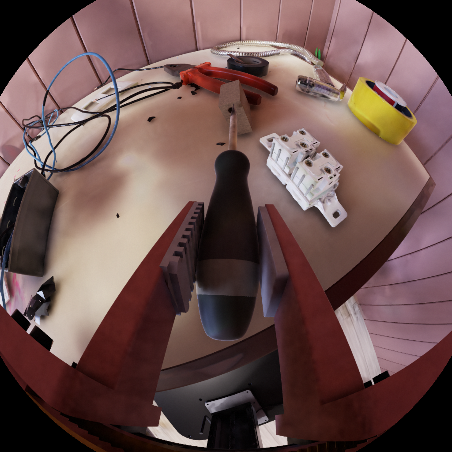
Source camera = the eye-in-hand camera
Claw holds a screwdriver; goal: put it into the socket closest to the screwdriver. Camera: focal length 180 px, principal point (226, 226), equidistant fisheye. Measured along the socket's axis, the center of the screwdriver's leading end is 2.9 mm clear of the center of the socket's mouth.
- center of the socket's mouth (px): (231, 110)
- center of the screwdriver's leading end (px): (234, 105)
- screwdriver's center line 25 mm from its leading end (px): (233, 121)
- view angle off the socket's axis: 33.5°
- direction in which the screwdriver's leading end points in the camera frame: [0.05, -0.91, 0.42]
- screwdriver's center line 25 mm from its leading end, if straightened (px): (234, 124)
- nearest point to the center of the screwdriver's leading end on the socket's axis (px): (231, 112)
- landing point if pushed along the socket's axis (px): (234, 103)
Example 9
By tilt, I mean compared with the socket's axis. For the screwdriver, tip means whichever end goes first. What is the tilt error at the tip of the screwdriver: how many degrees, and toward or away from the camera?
5.1° away from the camera
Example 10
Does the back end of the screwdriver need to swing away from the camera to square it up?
Yes
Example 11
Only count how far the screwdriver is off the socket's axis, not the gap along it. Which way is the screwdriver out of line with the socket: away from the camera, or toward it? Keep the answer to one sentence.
It is out of line toward the camera.
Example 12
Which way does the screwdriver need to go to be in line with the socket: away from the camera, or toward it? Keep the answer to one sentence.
It needs to go away from the camera.
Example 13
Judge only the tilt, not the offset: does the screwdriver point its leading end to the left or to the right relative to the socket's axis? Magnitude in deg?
0.9° right
